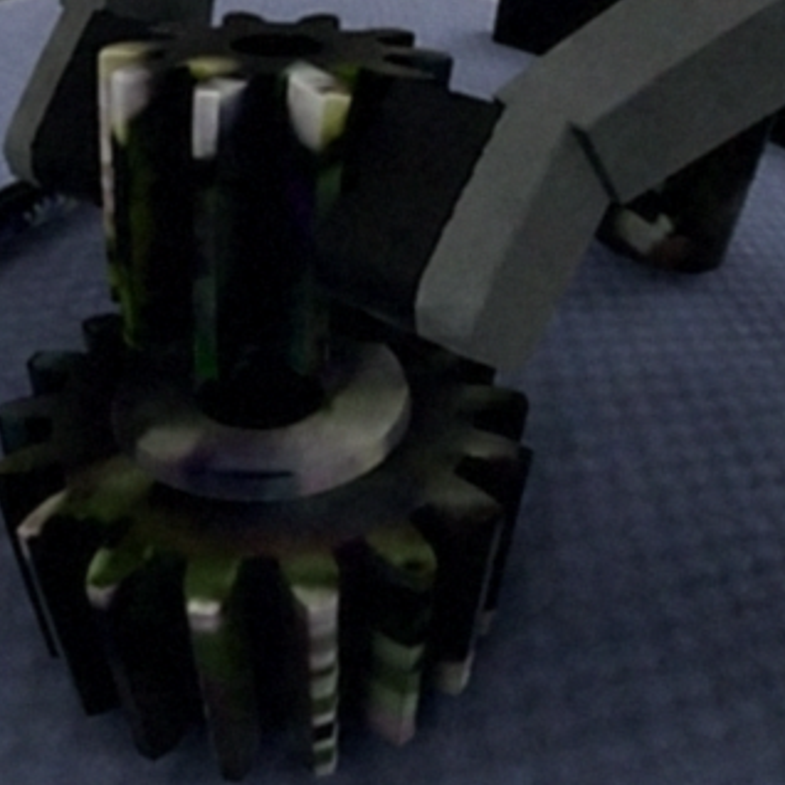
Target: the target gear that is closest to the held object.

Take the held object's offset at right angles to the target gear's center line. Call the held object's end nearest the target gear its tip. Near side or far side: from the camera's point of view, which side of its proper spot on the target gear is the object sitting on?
Far side
